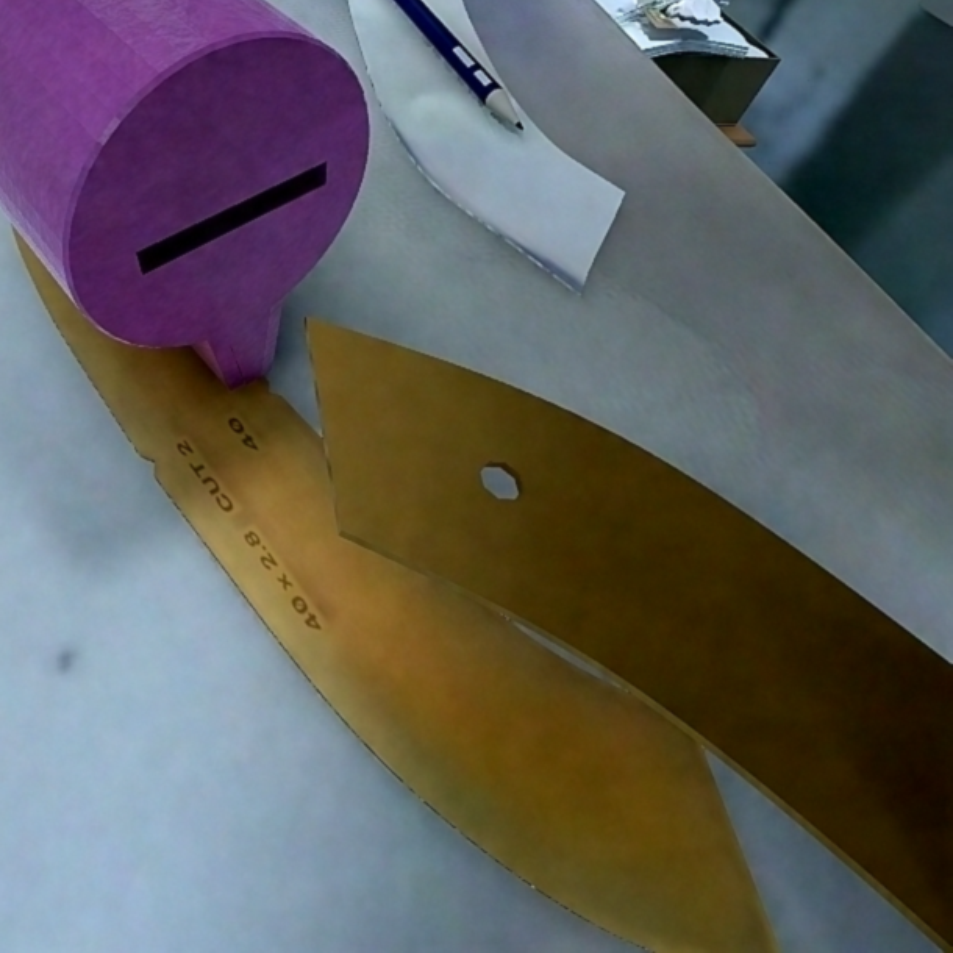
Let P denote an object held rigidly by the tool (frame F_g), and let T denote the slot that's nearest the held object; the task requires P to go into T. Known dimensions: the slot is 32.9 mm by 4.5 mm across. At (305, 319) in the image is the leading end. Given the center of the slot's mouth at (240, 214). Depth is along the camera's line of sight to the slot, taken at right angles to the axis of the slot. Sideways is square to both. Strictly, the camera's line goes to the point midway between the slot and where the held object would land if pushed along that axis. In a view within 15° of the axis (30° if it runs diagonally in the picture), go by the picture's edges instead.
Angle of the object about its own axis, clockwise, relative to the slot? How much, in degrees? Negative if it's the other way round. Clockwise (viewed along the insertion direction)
12
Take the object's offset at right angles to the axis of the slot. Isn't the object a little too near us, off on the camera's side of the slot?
Yes
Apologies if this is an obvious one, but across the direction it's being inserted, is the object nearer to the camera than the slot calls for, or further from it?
nearer
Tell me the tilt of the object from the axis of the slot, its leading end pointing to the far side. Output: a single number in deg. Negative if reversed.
-1
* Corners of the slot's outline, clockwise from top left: (136, 252), (327, 160), (325, 183), (142, 275)
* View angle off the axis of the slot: 51°
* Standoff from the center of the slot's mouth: 22.2 mm
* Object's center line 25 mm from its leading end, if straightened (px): (446, 460)
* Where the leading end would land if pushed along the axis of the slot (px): (205, 219)
